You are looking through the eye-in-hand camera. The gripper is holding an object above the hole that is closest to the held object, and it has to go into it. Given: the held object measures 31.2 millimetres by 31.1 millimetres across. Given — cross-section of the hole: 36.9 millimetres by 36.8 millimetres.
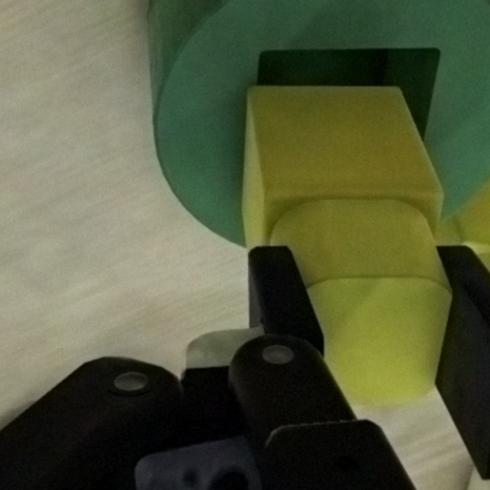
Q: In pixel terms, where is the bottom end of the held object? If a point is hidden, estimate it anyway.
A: (318, 150)

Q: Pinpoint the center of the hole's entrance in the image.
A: (341, 124)

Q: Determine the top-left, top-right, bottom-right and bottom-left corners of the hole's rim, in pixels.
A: (259, 50), (441, 47), (413, 190), (249, 195)

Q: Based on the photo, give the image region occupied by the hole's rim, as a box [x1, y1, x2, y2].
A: [249, 47, 441, 195]

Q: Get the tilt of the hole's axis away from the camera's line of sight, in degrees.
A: 38

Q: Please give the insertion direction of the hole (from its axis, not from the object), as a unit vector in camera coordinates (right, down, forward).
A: [-0.09, -0.60, 0.79]

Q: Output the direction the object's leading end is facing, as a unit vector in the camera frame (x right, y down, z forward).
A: [-0.05, -0.53, 0.84]

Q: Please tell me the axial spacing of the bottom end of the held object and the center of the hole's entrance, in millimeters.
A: 2.8

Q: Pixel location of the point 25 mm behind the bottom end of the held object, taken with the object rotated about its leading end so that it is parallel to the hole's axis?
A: (340, 230)

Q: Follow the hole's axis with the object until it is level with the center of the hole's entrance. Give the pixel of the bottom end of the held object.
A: (316, 142)

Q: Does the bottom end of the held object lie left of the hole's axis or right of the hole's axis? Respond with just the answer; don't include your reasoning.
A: Left

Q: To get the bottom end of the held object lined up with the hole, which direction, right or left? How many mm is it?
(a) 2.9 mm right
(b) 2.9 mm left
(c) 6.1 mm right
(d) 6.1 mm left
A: c

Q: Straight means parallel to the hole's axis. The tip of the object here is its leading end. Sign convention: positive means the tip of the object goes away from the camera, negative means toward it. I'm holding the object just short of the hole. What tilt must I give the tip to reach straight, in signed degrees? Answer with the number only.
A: -5

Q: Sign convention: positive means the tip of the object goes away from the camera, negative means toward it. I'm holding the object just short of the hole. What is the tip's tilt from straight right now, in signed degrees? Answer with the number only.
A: 5

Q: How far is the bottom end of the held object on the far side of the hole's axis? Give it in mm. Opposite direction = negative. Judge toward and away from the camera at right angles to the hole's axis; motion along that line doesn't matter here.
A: 2.8

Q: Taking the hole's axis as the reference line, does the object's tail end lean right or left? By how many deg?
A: 1° left

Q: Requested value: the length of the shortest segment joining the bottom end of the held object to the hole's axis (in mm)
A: 6.7
